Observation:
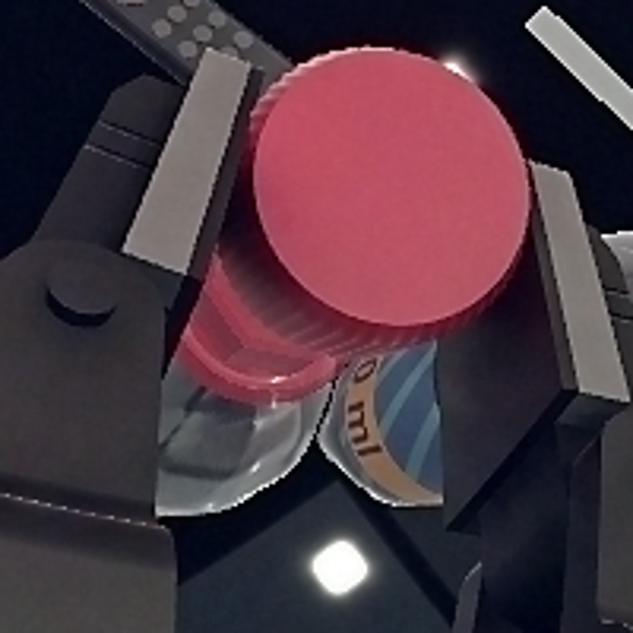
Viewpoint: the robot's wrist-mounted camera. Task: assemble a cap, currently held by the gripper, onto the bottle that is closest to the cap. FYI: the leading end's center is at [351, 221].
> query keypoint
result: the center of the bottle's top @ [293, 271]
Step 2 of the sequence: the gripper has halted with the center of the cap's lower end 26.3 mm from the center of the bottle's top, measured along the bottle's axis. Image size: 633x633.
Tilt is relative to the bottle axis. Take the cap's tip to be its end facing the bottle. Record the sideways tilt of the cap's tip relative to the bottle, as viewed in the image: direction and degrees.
Right, 3°
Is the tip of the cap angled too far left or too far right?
Too far right
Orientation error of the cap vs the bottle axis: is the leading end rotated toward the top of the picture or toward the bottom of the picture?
Up
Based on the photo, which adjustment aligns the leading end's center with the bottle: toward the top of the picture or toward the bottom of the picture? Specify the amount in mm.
Up, 1.5 mm
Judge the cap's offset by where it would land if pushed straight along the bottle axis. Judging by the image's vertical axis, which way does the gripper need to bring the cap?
Up
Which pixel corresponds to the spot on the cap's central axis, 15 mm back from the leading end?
[393, 184]
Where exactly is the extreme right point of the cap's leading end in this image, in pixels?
[481, 226]
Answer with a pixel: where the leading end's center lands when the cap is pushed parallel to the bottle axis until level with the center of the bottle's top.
[287, 281]
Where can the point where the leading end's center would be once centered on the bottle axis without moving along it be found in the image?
[358, 208]
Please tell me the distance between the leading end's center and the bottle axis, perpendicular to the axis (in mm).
1.7 mm
